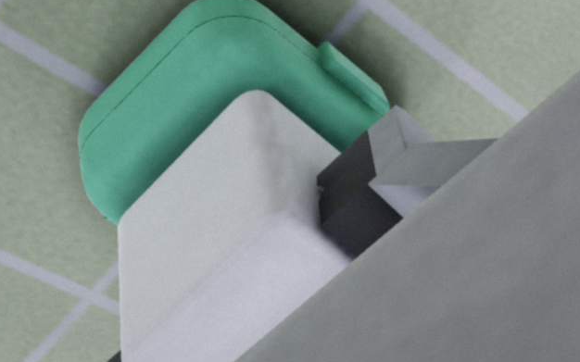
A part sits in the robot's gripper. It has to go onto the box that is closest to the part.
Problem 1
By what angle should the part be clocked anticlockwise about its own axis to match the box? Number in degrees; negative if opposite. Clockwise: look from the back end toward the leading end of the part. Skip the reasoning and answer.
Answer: 0
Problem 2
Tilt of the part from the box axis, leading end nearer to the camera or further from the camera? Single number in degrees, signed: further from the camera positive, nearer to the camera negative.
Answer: 7
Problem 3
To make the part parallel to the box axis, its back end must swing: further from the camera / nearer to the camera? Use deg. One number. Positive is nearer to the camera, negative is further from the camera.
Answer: -7
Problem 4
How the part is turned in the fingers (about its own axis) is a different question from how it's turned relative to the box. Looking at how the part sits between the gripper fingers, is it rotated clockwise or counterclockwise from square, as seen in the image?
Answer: Counterclockwise
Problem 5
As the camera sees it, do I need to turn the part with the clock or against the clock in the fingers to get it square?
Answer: with
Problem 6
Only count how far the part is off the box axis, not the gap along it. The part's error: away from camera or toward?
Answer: Toward the camera.
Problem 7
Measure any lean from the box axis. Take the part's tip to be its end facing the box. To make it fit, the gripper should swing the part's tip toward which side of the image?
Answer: Left
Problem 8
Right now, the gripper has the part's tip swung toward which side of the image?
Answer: Right
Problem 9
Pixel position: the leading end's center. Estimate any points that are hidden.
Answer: x=257, y=215
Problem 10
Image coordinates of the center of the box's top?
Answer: x=269, y=204
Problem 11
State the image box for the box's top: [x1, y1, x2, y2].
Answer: [82, 47, 439, 328]
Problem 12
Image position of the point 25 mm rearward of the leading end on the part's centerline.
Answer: x=273, y=313
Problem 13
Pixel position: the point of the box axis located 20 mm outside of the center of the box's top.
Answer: x=291, y=287
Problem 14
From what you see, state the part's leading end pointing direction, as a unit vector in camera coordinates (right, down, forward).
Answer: [-0.13, -0.53, 0.84]
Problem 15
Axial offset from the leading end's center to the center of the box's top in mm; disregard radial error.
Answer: 5.3 mm
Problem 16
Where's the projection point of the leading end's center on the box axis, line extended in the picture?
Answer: x=274, y=224
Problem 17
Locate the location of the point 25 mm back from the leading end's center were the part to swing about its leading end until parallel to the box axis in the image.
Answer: x=285, y=328
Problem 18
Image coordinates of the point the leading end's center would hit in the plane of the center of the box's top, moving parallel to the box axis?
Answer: x=252, y=194
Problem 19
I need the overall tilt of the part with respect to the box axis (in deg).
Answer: 8°
